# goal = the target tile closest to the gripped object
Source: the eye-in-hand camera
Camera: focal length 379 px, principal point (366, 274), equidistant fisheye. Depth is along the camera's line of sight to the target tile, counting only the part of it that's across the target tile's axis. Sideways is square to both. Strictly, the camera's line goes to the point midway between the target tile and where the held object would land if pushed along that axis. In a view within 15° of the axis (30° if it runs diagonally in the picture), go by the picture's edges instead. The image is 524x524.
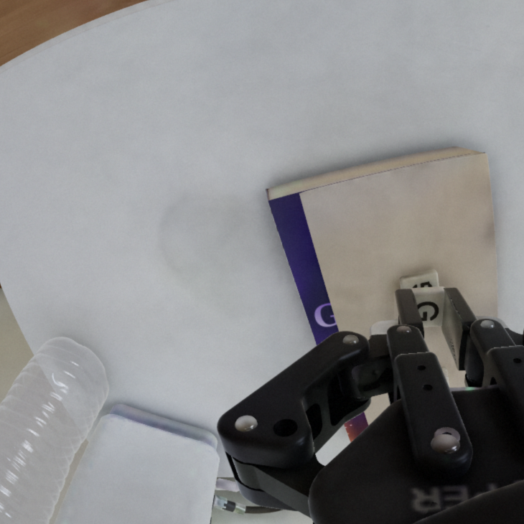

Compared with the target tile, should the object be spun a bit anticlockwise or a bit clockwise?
anticlockwise

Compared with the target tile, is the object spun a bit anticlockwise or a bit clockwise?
clockwise

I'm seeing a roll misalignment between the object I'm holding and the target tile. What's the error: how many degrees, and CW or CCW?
8° CW

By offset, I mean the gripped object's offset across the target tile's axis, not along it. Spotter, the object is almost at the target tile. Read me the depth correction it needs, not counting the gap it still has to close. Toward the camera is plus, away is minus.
-3 mm

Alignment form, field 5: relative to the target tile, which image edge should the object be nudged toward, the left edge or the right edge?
Right edge

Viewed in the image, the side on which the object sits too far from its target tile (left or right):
Left

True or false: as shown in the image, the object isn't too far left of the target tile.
False

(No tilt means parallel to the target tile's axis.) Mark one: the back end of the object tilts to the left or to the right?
left

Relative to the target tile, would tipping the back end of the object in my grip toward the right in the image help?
Yes
